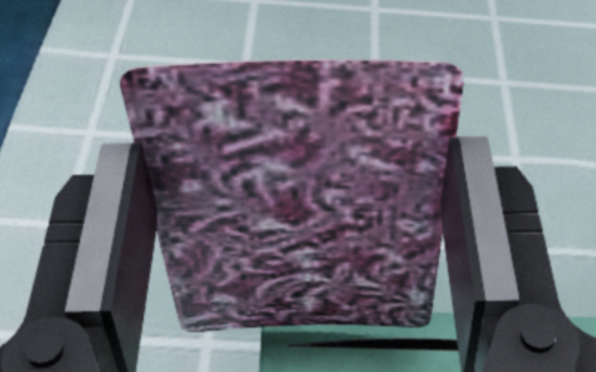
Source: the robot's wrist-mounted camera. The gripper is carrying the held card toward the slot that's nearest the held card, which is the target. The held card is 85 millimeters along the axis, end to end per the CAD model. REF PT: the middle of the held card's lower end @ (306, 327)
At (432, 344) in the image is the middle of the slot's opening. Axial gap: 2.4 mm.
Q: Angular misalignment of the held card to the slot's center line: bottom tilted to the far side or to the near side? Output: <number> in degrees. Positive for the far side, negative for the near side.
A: 5
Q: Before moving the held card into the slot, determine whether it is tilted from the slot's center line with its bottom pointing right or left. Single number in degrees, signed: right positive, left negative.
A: 4
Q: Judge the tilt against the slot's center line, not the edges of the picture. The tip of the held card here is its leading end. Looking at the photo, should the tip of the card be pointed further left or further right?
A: It should be pointed further left.
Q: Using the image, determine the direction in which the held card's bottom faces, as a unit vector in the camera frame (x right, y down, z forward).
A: [-0.02, 0.65, 0.76]
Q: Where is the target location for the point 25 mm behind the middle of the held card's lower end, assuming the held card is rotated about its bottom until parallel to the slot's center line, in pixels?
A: (314, 260)
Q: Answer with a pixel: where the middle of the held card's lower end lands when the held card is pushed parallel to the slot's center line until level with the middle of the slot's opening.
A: (305, 333)
